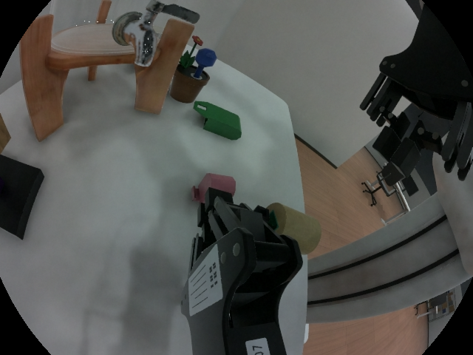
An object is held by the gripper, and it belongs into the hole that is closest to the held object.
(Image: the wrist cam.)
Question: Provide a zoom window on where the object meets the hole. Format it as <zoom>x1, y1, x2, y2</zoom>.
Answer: <zoom>220, 170, 320, 270</zoom>
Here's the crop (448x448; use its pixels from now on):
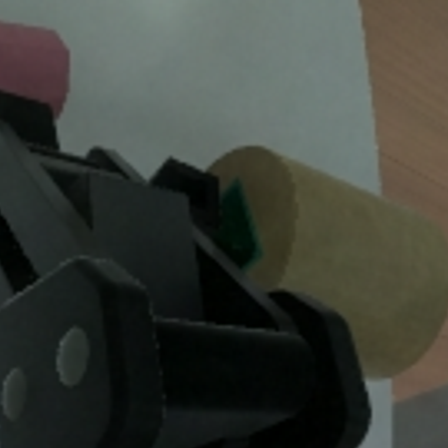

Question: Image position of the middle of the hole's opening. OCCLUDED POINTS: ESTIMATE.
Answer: (222, 242)

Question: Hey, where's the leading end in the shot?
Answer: (206, 217)

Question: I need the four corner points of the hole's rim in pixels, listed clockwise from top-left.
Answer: (236, 184), (258, 253), (207, 301), (191, 232)

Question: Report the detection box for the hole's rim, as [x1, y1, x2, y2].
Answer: [191, 184, 258, 301]

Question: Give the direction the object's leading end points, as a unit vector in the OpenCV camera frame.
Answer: [0.89, 0.41, 0.20]

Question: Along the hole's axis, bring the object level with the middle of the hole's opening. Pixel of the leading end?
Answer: (215, 221)

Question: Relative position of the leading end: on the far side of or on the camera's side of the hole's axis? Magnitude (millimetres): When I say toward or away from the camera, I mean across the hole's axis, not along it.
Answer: 4.5 mm to the far side

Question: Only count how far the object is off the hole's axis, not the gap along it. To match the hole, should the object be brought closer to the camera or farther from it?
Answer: Closer

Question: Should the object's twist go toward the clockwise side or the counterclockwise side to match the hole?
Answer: counterclockwise

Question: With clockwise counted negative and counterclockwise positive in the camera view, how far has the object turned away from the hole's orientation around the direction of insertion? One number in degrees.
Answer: -7°

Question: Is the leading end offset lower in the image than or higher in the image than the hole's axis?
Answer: higher

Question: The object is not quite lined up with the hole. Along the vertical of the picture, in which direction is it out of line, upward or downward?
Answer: Upward
